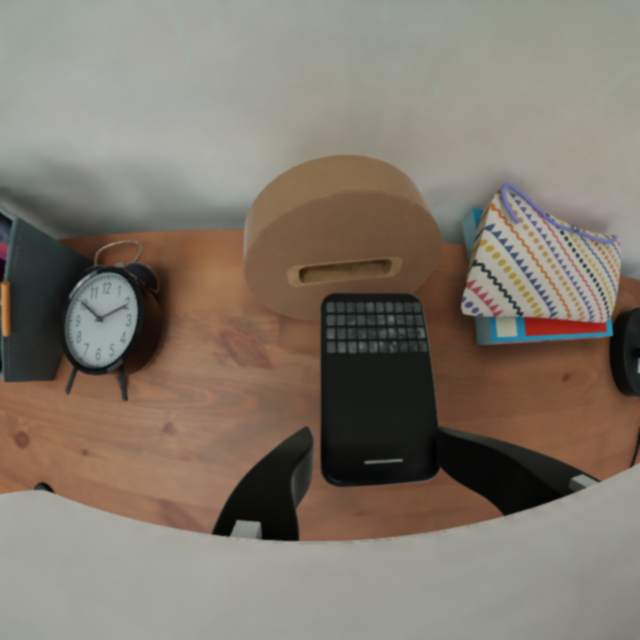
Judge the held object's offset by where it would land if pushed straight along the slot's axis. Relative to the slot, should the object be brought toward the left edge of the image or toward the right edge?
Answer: It should be brought toward the left edge.
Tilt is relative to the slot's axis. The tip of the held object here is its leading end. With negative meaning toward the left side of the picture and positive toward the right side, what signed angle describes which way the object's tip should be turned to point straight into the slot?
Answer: -8°
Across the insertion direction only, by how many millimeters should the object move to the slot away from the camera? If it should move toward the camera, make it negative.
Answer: +5.4 mm
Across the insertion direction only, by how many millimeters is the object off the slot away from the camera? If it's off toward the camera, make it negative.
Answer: -5.4 mm
